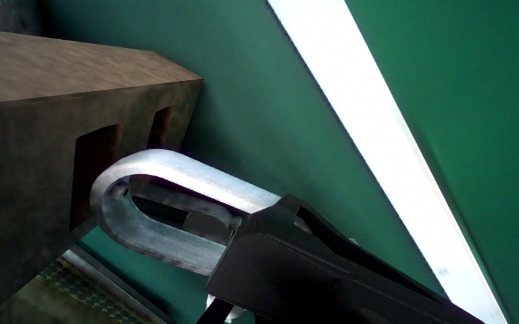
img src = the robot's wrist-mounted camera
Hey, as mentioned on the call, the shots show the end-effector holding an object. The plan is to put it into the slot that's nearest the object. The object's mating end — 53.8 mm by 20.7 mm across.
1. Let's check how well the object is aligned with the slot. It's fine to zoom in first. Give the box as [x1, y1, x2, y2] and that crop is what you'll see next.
[30, 40, 300, 310]
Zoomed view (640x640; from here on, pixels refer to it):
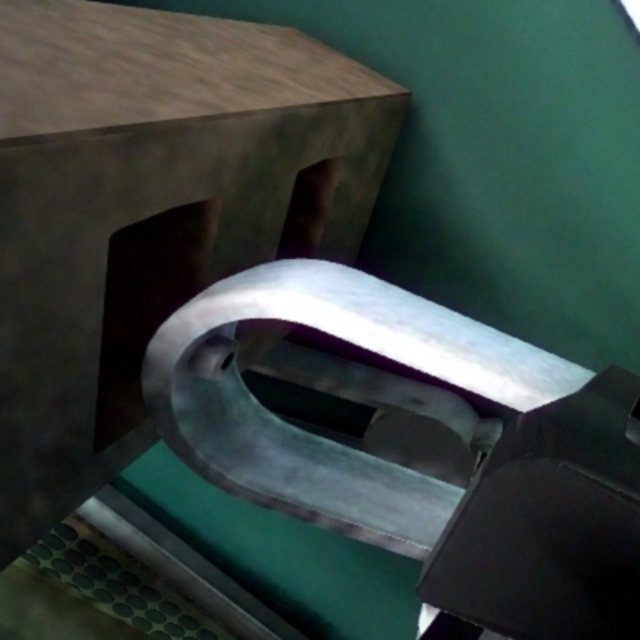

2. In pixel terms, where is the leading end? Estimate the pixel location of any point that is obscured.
x=172, y=335

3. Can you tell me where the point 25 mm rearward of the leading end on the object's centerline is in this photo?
x=292, y=381

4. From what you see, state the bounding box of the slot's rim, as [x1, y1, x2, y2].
[91, 191, 224, 461]

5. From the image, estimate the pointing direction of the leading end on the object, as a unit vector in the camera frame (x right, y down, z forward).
[-0.89, -0.41, -0.18]

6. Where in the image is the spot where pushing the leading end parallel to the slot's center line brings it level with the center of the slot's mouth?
x=152, y=325

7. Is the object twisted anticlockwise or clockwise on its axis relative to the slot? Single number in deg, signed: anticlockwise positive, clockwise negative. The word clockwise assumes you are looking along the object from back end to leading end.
-6

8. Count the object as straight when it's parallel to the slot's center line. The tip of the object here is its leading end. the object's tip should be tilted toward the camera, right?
no

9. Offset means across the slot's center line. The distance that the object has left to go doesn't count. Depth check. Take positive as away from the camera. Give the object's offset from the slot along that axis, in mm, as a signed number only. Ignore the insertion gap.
-1.9

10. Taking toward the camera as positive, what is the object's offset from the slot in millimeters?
1.9 mm

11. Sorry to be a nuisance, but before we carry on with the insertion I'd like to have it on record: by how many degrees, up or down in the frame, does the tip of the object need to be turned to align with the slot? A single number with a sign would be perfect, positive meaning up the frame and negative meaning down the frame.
+4°

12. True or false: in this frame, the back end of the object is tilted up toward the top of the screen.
True
